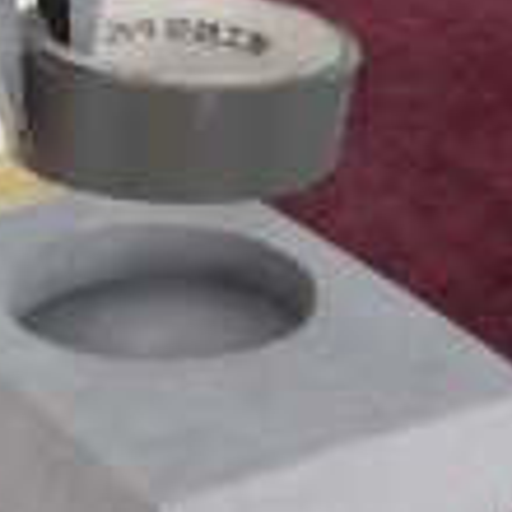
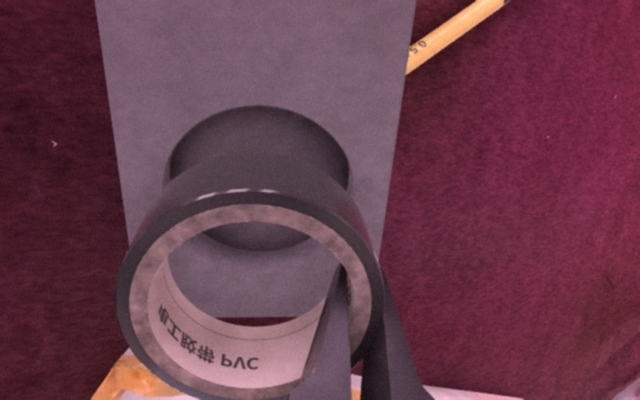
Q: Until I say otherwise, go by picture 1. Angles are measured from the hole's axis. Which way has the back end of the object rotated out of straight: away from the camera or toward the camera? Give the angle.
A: Toward the camera, 2.4°
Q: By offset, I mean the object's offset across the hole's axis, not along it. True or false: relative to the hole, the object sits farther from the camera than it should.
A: True
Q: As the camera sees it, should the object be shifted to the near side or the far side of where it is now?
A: the near side
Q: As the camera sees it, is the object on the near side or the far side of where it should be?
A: the far side
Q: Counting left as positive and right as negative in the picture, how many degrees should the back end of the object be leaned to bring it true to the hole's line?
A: 2.2°
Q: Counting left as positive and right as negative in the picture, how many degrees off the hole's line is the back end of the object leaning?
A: -2.2°
